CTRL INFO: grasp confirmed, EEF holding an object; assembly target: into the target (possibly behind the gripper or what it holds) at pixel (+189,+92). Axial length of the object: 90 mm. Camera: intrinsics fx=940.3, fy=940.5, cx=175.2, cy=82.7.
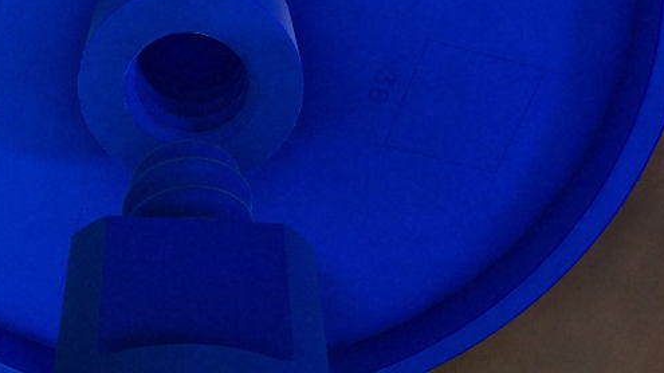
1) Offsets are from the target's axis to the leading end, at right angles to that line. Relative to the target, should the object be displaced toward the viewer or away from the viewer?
Toward the viewer
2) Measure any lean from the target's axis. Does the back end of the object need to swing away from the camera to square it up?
No
